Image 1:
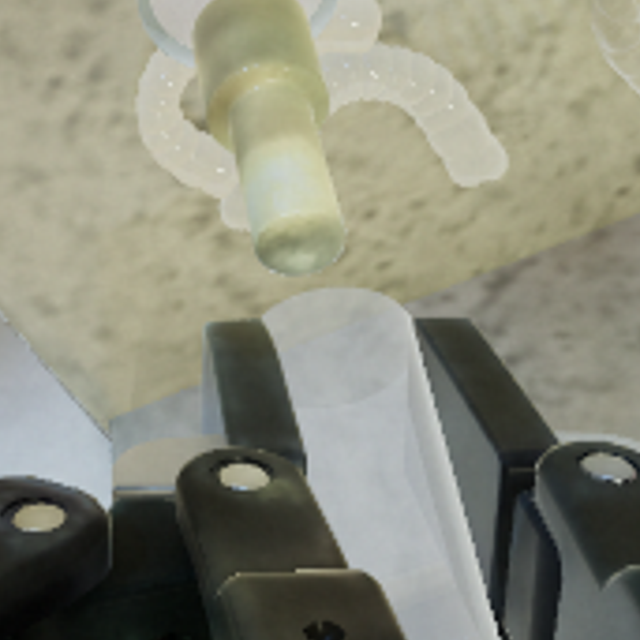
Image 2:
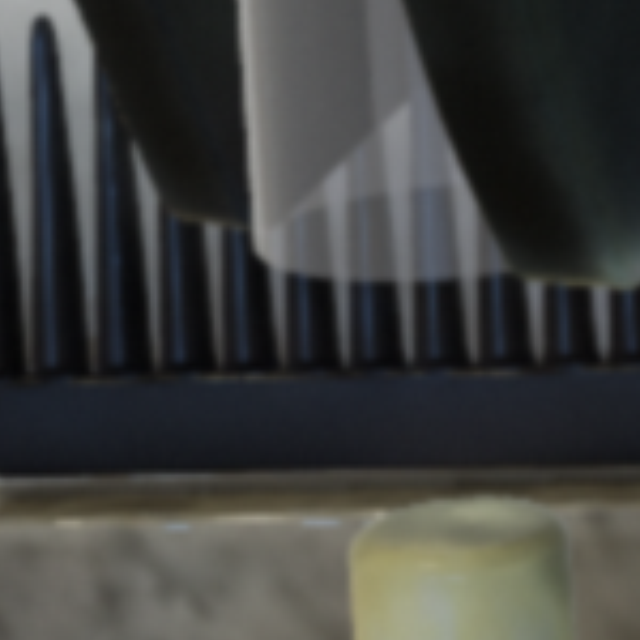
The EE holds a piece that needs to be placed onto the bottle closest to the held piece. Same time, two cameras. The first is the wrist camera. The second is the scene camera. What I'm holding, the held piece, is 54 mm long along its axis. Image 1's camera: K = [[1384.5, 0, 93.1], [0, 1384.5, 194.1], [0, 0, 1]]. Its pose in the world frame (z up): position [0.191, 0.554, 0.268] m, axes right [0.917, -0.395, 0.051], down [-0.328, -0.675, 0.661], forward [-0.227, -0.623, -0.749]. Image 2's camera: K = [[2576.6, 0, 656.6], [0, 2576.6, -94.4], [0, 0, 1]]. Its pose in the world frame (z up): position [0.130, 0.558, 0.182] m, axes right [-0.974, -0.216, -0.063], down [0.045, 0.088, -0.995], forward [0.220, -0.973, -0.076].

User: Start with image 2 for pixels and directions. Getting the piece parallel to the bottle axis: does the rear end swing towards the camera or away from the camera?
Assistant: Away
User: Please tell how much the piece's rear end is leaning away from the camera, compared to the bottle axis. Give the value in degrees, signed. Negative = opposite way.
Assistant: -3
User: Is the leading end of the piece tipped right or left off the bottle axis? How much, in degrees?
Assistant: 0 deg
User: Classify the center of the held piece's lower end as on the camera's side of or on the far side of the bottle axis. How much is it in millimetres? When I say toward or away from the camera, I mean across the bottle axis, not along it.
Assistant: Far side, 2.4 mm
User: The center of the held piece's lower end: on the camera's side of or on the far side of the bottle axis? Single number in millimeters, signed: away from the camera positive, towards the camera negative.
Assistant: 2.4
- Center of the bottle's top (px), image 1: [301, 247]
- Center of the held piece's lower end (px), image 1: [329, 349]
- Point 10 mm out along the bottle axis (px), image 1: [314, 302]
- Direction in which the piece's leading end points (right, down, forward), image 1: [-0.02, -0.63, 0.78]
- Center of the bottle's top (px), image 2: [458, 524]
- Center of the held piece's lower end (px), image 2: [449, 229]
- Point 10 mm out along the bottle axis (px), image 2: [445, 345]
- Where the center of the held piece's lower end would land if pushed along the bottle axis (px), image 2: [469, 510]
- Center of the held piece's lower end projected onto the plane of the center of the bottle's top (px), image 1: [307, 259]
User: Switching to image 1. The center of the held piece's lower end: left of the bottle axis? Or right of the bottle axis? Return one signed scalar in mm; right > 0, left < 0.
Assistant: 0.4
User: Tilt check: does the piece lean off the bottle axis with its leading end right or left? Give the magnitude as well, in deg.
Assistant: Right, 1 deg
